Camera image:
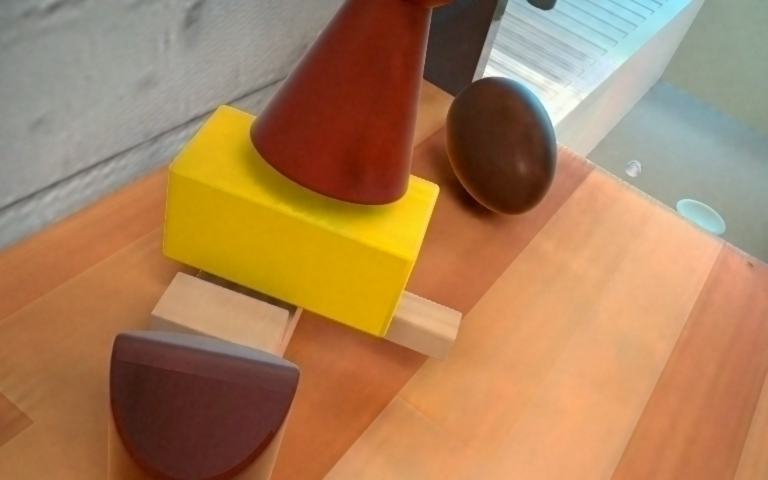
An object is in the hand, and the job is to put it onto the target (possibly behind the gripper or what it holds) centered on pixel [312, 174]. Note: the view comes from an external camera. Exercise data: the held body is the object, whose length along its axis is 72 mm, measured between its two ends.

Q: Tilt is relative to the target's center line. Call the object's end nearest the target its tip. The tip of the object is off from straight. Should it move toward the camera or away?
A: away
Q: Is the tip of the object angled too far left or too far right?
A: Too far left
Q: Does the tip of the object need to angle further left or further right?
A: Further right
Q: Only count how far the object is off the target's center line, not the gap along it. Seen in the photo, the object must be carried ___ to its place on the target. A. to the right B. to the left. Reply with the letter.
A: B
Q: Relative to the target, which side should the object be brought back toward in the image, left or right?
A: Left
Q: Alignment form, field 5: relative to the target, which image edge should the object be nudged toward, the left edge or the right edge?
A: Left edge
